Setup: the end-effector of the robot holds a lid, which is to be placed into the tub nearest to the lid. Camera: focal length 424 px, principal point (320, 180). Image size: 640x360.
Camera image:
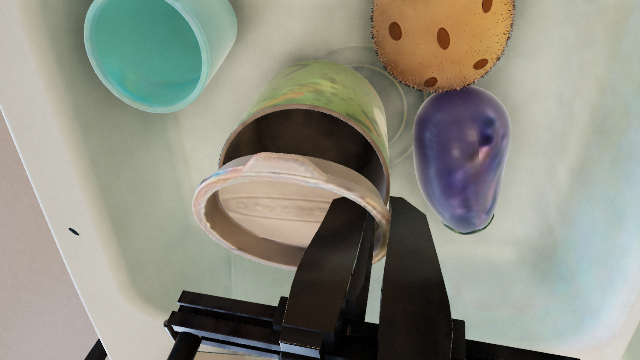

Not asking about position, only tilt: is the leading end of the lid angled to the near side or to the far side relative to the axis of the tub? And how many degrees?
24° to the near side
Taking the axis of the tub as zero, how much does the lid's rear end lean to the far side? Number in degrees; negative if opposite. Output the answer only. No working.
+24
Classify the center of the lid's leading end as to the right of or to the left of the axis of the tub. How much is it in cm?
0.0 cm
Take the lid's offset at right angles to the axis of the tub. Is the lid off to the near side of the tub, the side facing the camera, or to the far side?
near
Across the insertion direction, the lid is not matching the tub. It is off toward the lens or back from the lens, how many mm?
Toward the lens, 1 mm.
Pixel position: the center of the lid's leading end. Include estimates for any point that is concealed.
(297, 204)
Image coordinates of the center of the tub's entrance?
(302, 186)
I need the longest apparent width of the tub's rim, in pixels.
164
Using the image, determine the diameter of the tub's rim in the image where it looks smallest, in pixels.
138
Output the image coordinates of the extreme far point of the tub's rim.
(284, 247)
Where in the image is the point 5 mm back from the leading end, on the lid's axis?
(294, 217)
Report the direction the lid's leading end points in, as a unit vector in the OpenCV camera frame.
[0.15, -0.81, 0.57]
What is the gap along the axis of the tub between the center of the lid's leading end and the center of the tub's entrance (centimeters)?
1.4
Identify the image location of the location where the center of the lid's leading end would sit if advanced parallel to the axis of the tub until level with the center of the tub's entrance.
(303, 183)
